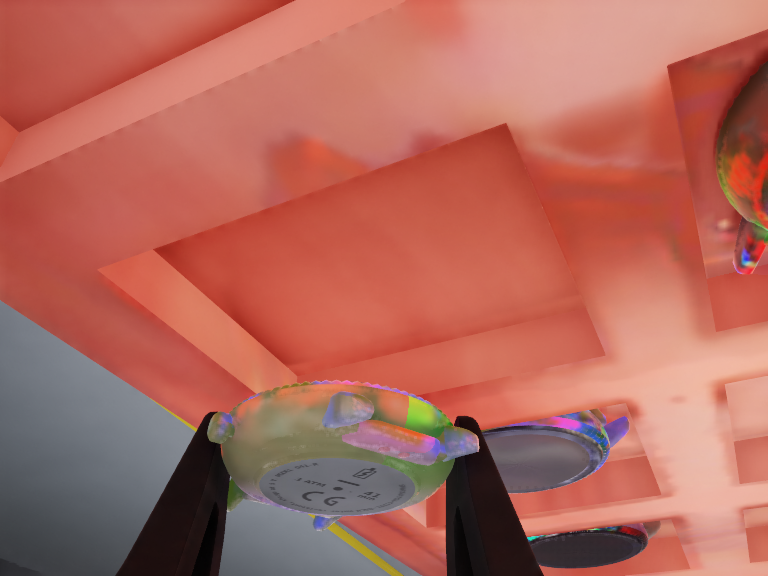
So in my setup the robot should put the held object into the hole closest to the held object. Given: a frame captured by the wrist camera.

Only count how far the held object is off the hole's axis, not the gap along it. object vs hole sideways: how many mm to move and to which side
4 mm, right

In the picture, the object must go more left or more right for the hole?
More right

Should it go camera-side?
Yes.

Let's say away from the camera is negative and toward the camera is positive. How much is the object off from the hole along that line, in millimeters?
-22 mm

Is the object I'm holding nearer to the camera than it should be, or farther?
It's farther than it should be.
